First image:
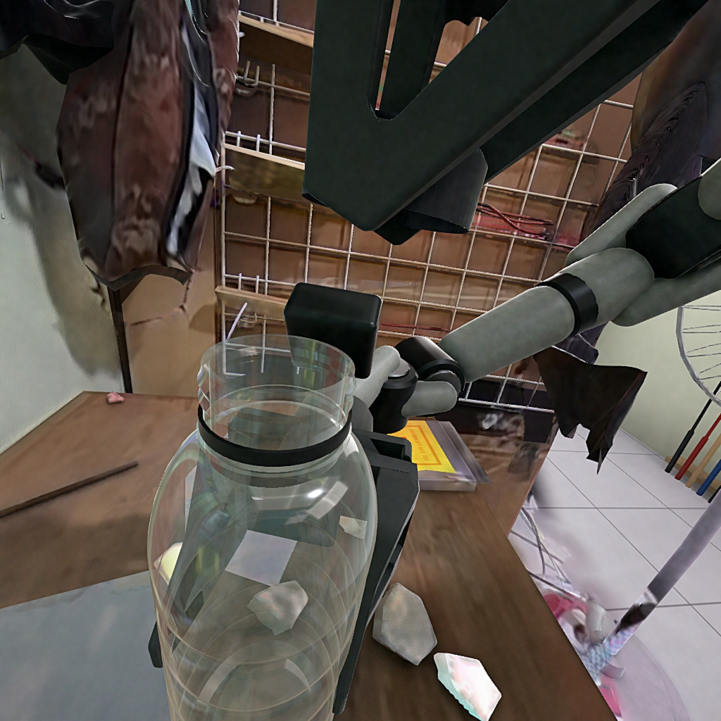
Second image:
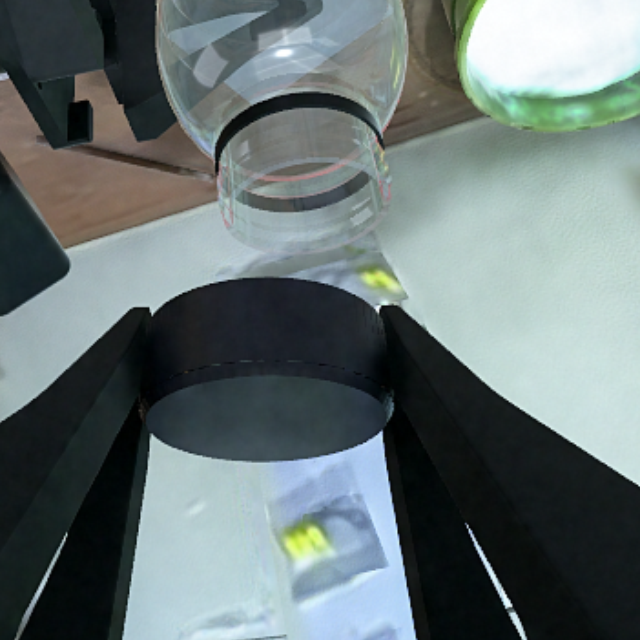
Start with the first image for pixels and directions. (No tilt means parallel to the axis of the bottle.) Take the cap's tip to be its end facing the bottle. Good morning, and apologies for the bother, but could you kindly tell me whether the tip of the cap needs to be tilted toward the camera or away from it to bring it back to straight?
Away
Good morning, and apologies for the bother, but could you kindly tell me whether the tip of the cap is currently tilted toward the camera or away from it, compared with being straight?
Toward
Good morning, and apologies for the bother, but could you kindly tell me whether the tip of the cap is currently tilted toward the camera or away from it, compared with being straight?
Toward
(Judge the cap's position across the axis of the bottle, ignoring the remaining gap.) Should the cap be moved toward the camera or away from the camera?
toward the camera
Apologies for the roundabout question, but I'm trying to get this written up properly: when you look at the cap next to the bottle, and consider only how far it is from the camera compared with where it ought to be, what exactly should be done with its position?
Move it closer to the camera
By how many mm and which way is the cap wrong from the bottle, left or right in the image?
20.3 mm right
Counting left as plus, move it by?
20.3 mm
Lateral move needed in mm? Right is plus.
-20.3 mm
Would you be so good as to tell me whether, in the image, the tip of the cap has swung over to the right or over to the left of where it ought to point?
It has swung 3° over to the left.
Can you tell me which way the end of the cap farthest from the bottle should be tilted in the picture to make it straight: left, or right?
Left
